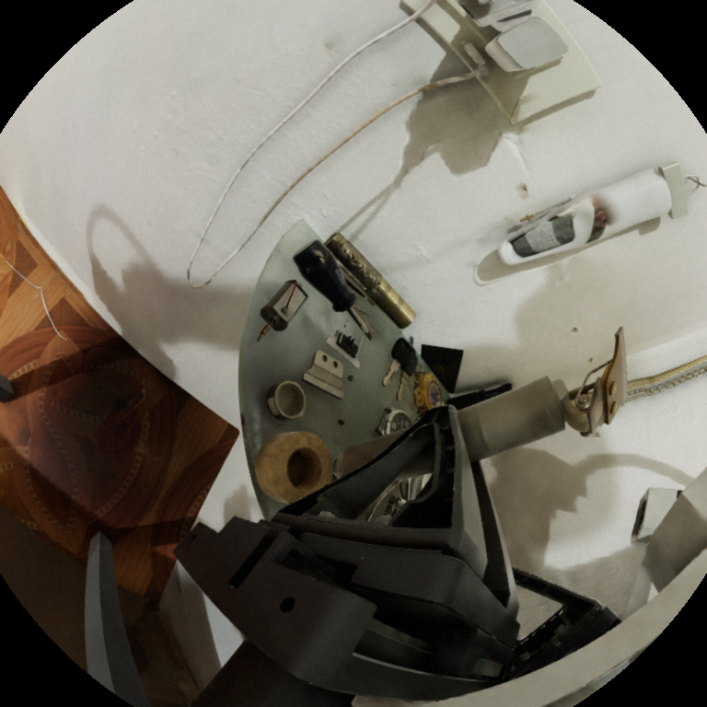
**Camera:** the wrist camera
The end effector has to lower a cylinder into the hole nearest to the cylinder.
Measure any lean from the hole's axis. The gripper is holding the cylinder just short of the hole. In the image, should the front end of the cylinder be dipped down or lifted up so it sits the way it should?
up
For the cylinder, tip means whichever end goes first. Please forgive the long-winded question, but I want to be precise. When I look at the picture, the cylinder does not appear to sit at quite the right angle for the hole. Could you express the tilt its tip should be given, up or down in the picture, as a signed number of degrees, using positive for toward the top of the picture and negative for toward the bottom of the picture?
+10°
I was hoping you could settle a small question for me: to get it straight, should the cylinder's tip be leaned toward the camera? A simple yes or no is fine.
No
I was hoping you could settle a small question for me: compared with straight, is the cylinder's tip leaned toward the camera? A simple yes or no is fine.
Yes
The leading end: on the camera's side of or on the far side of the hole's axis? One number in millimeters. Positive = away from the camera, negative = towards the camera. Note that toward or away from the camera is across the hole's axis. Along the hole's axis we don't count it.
15
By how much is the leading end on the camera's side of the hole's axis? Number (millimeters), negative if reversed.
-15
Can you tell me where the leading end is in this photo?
[348, 467]
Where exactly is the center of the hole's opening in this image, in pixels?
[305, 468]
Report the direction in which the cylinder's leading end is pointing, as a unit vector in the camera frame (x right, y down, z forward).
[-0.77, 0.39, 0.50]
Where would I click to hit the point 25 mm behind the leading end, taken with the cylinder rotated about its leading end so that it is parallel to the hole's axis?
[386, 466]
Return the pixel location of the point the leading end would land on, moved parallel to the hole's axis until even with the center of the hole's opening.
[325, 467]
